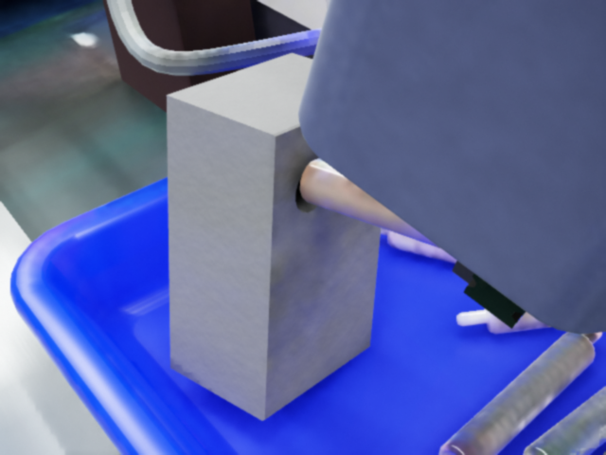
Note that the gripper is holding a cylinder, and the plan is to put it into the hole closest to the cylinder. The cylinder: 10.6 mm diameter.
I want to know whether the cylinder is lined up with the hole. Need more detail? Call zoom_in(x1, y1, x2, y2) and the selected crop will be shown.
zoom_in(260, 100, 420, 260)
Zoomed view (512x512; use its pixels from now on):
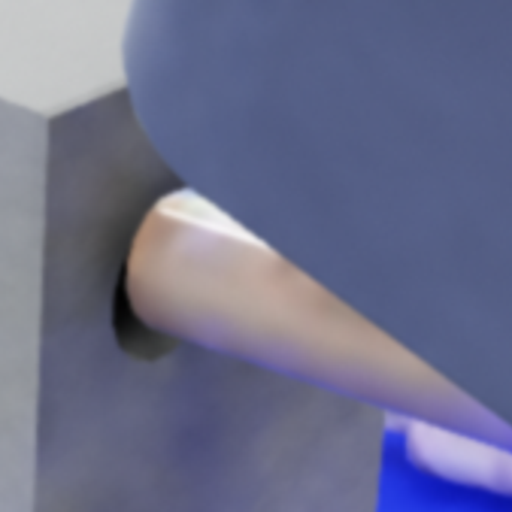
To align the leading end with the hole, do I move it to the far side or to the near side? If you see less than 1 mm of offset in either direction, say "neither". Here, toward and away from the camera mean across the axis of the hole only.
far side
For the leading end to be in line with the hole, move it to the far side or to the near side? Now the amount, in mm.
5.3 mm to the far side
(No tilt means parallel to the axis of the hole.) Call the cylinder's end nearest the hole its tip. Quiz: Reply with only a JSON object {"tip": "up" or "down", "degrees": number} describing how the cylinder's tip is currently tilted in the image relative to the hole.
{"tip": "down", "degrees": 2.6}
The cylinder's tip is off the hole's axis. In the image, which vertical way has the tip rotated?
Down
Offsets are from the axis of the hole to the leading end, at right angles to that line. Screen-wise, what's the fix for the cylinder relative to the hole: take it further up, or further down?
Take it further down on the screen.
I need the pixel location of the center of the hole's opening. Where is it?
[166, 282]
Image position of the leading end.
[167, 256]
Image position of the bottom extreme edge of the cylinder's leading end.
[143, 325]
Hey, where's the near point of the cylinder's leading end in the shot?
[129, 241]
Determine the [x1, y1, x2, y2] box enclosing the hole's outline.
[112, 202, 218, 361]
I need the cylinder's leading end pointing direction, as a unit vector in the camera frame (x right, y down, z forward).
[-0.79, -0.29, 0.54]
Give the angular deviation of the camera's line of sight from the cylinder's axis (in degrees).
57.0
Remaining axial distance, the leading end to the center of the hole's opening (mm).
2.7 mm
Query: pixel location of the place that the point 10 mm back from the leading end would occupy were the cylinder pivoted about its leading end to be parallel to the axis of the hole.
[274, 298]
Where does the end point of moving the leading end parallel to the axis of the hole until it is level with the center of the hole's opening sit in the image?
[139, 245]
